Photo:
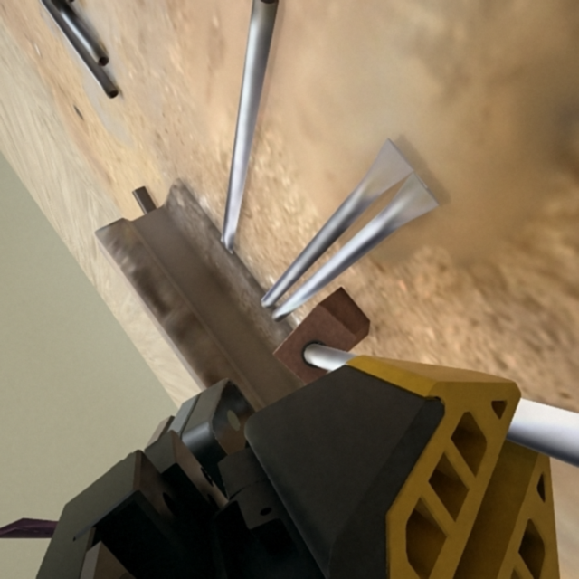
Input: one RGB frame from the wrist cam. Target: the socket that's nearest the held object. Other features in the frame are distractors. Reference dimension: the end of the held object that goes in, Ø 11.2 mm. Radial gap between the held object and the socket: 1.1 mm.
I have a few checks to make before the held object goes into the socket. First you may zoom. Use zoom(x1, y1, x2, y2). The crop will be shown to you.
zoom(270, 300, 370, 400)
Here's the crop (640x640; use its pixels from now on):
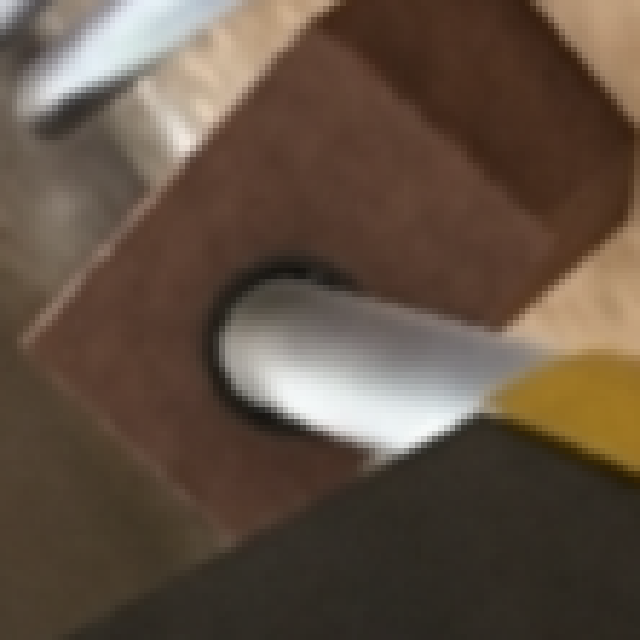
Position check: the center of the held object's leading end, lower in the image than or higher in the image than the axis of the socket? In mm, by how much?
0.4 mm higher
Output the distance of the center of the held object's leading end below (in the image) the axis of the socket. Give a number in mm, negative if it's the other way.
-0.4
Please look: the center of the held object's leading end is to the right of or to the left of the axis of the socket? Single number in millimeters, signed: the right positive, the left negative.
-2.1
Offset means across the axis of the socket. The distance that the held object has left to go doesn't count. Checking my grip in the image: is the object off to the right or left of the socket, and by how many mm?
Left, 2.1 mm
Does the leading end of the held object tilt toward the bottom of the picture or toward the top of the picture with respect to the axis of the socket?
Up
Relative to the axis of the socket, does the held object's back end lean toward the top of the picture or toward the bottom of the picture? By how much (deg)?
6° down
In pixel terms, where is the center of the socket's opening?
(292, 345)
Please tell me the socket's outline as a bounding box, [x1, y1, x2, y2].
[217, 268, 367, 422]
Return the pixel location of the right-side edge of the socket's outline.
(367, 345)
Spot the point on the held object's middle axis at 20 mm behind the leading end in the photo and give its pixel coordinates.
(387, 378)
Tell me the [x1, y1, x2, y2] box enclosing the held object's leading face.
[221, 277, 339, 410]
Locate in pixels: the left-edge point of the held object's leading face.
(220, 346)
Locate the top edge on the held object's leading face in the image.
(283, 276)
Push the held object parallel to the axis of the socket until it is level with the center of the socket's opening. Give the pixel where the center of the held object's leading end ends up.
(269, 340)
